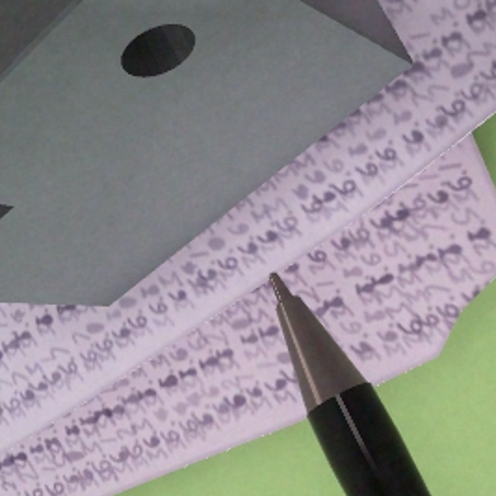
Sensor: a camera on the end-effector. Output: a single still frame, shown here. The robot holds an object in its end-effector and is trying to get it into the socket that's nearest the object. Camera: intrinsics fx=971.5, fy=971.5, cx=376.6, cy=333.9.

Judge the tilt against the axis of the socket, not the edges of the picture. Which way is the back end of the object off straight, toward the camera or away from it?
Away from the camera, by 2.5°.
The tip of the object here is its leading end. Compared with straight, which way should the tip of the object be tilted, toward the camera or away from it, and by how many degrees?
Away from the camera, 2.5°
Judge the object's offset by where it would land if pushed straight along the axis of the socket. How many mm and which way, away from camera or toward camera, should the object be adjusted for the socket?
2 mm away from the camera.
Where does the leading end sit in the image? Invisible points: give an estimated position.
[271, 272]
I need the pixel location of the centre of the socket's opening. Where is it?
[158, 51]
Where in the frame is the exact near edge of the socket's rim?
[147, 29]
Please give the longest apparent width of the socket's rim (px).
79 px
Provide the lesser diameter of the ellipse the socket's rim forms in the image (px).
46 px
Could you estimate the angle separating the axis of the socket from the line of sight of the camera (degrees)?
56.6°
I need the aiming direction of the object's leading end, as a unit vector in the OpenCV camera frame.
[-0.47, -0.86, 0.19]
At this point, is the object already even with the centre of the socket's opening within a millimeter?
No
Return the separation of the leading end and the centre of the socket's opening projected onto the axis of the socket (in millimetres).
32 mm
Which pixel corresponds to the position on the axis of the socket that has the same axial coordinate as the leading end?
[272, 278]
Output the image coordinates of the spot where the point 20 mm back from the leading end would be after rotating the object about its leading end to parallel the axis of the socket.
[352, 433]
